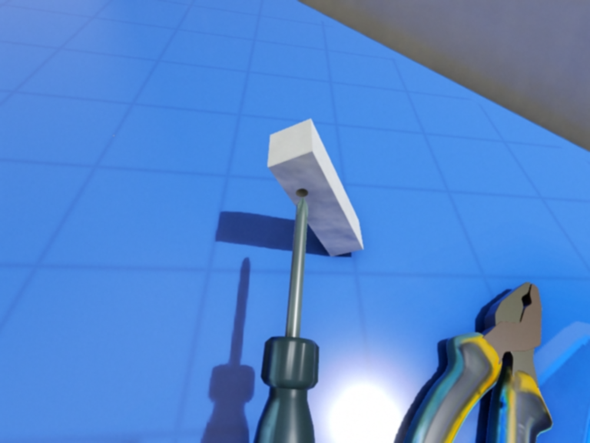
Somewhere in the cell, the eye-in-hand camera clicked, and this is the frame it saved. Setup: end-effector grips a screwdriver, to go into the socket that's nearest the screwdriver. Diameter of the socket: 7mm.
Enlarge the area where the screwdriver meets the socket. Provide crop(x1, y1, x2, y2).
crop(260, 160, 360, 260)
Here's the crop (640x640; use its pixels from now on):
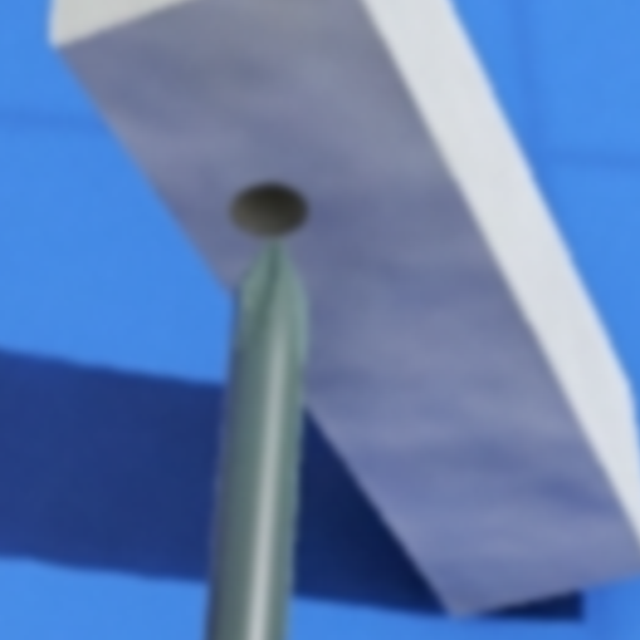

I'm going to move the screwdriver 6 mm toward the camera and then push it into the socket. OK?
No. That move goes the wrong way. Tilt the screwdriver's rear end 4° right and 9° toward the camera, pivoting on its leading end. Shift the screwdriver 6 mm away from the camera. Then push it straight in.

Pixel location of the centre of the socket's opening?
[268, 211]

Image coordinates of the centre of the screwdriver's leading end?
[274, 245]

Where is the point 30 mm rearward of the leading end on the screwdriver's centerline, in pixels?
[250, 585]

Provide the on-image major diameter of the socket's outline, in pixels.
79 px

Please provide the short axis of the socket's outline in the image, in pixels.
55 px

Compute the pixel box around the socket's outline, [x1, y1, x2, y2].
[229, 183, 308, 237]

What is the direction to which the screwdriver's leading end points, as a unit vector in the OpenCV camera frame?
[0.07, -0.87, 0.48]

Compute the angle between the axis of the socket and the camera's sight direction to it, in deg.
47°

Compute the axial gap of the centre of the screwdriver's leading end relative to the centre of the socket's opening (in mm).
10 mm

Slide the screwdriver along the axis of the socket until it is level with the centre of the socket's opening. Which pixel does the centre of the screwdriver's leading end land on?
[273, 159]
